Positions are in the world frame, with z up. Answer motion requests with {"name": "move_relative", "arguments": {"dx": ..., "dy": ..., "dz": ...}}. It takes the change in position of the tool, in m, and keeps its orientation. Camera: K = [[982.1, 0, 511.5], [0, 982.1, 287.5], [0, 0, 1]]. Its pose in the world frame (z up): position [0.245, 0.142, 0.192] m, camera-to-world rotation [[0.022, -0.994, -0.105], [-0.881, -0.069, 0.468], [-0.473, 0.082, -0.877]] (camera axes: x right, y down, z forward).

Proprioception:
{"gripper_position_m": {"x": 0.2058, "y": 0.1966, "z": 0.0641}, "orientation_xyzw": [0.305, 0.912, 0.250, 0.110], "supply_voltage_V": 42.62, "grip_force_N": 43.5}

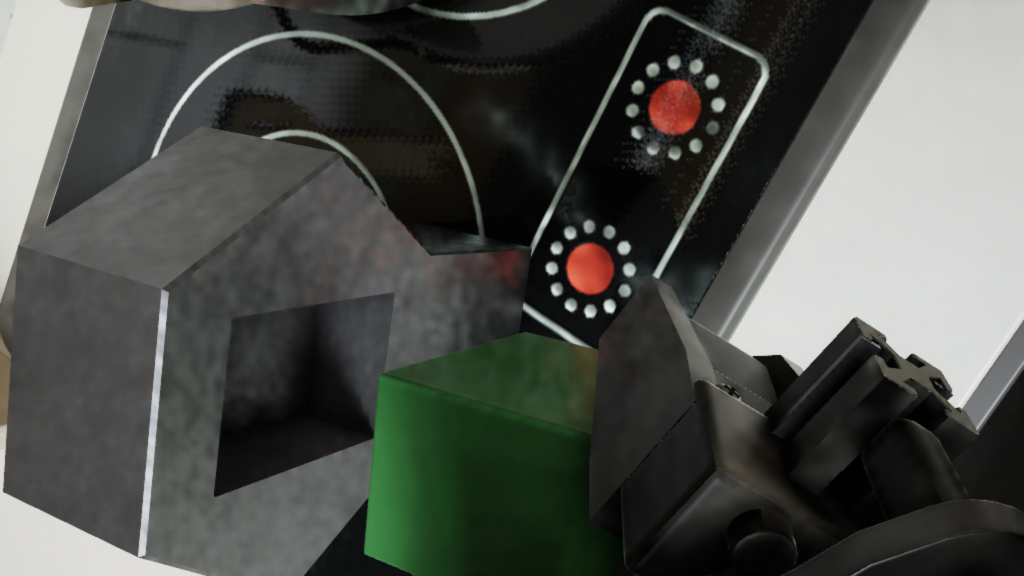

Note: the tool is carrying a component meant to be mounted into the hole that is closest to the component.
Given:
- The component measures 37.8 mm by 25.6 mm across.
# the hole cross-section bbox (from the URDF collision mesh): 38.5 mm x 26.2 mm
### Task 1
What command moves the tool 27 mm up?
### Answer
{"name": "move_relative", "arguments": {"dx": 0.0000, "dy": 0.0000, "dz": 0.0270}}
